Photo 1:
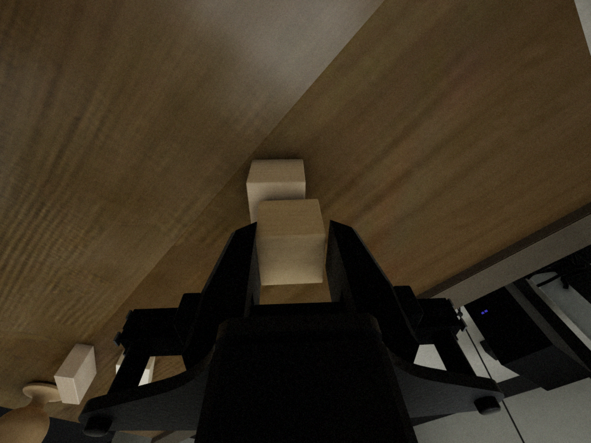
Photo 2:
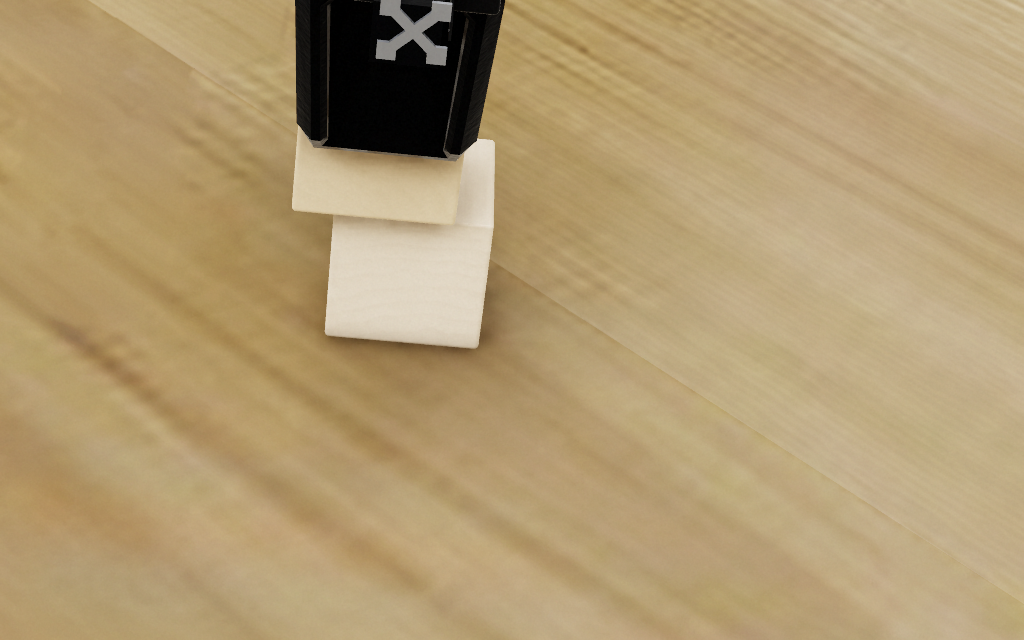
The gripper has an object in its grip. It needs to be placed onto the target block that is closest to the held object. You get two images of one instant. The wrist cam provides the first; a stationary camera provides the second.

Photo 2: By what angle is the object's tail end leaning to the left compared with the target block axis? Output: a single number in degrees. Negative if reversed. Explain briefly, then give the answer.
Leading end at (376, 173)
10 mm back along its center line: (381, 126)
If it were straight, that would be at (380, 125)
The difference has a component of 0.9 px to the right
At about 5.79 px/mm, that's 0.9 / 5.79 = 0.2 mm
Its tail end leans asin(0.2 / 10) = 1° that way, so its leading end points to the left
=> -1
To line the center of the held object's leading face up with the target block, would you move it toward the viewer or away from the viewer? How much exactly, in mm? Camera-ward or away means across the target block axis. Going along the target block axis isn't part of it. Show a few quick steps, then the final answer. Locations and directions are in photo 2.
Photo 2: leading end at (376, 173), target block at (417, 173)
Photo 1: leading end at (289, 223), target block at (277, 207)
Let g be the gap along the axis, d the offset away from photo 2's camera, and s the offset to the right in photo 2
s ≈ -7.2 mm
In photo 2 it looks -0.8 mm out along the axis: 0.83 g + 0.55 d + 0.01 s = -0.8
In photo 1 it looks 6.8 mm across the axis (right is positive): -1.0 d - 0.08 s = 6.8
Solving: g = 3.2 mm, d = -6.2 mm
=> 6.2 mm away
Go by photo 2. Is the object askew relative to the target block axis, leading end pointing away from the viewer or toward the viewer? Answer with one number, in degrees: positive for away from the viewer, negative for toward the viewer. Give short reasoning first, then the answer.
If it were straight, the object would be seen about 56° from end-on
It's seen about 55° from end-on
Its tail end leans 56 - 55 = 1° toward the viewer, so its leading end points away from the viewer
=> 1
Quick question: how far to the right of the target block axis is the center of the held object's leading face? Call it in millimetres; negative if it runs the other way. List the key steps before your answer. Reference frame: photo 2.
Leading end at (376, 173), target block at (417, 173)
Gap along the axis ≈ 3.2 mm
Pushed straight on, it lands at (374, 188)
Its miss has a component of 40.8 px to the left
Scale that way ≈ 5.63 px/mm
Offset = 40.8 / 5.63 = 7.2 mm
=> -7.2
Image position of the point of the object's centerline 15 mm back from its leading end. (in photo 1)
(290, 242)
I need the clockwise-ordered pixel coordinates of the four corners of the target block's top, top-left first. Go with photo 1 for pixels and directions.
(245, 182), (305, 182), (304, 229), (251, 230)
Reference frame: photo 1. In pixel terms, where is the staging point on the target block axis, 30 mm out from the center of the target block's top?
(274, 248)
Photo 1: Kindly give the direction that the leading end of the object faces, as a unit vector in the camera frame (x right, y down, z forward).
[-0.04, -0.58, 0.82]
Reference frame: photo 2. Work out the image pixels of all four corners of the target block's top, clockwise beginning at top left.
(343, 123), (496, 138), (494, 225), (333, 210)
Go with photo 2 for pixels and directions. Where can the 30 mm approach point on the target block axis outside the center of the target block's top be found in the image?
(431, 27)
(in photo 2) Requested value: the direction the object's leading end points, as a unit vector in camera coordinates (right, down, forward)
[-0.13, 0.78, 0.61]
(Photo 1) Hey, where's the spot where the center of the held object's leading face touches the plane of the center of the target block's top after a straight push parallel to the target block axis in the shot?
(289, 219)
